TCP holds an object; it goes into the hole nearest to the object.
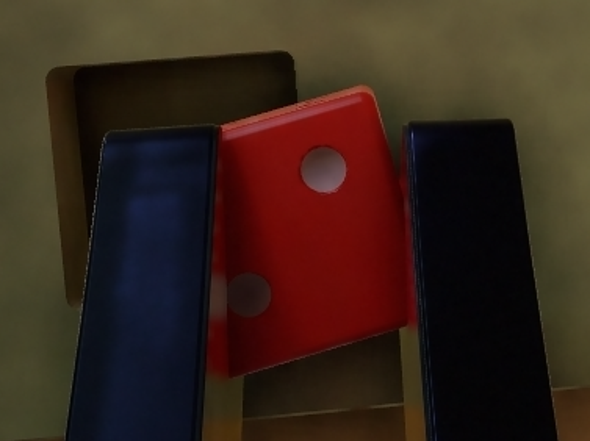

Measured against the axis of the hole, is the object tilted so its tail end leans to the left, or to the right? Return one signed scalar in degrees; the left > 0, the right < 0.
0
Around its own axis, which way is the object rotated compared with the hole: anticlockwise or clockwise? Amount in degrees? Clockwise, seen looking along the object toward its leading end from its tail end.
12° anticlockwise
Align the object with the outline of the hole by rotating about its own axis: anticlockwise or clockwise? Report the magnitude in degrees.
12° clockwise
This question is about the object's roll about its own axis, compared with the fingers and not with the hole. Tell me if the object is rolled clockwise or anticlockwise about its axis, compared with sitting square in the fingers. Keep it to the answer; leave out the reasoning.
Anticlockwise
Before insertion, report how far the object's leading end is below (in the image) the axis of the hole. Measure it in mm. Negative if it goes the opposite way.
1.9
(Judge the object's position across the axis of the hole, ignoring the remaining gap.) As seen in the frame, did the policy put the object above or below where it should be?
Below
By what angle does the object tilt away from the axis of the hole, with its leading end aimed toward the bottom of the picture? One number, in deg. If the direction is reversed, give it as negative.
-1
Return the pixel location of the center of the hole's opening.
(180, 180)
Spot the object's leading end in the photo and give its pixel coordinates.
(301, 208)
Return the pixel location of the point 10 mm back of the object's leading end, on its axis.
(293, 227)
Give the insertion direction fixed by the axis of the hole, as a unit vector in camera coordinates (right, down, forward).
[-0.08, -0.05, 1.00]
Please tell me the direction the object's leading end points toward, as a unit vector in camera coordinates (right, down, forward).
[-0.08, -0.06, 0.99]
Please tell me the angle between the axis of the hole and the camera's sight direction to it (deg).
10
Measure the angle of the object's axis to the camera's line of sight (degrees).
8
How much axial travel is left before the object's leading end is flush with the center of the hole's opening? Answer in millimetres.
Unclear when looking along the axis: roughly 0 to 7 mm. A look from the side would settle it.
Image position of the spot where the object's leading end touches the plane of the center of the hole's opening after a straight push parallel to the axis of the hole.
(302, 203)
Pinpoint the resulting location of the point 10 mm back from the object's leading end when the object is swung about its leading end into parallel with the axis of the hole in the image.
(294, 225)
